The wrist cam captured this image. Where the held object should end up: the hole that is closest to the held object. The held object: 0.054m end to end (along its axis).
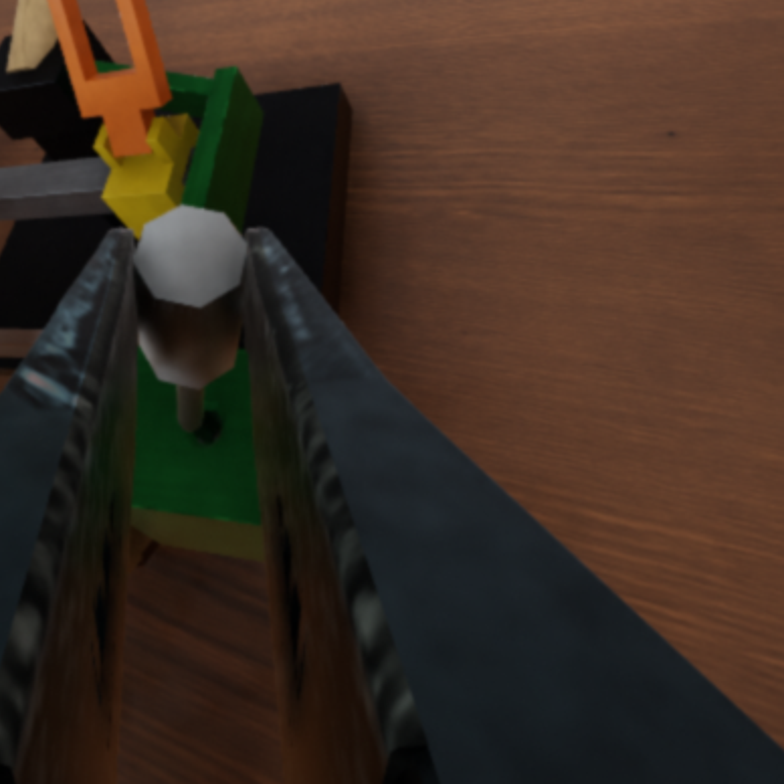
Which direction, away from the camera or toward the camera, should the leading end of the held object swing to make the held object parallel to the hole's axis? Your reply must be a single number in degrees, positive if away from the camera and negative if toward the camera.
-19
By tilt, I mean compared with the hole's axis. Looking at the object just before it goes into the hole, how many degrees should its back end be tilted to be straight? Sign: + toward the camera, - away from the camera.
-19°
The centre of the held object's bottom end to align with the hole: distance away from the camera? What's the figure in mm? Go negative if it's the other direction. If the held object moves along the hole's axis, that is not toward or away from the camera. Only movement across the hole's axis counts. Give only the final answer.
2.0
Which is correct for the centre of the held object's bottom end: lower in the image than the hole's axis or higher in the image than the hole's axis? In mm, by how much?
lower, 2.0 mm
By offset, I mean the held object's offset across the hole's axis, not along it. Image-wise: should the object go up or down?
Up
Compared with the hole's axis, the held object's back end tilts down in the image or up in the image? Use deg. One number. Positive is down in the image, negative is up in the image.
-16
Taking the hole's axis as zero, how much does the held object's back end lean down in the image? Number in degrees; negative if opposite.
-16
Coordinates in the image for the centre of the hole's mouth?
(205, 424)
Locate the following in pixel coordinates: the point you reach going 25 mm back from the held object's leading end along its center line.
(190, 360)
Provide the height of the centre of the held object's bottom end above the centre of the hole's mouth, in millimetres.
6.6 mm
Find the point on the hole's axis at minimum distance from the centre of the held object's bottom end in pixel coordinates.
(190, 410)
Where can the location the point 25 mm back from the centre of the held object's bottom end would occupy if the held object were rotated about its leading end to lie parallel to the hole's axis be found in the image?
(122, 366)
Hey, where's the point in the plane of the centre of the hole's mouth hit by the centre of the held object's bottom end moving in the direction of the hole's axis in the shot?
(206, 441)
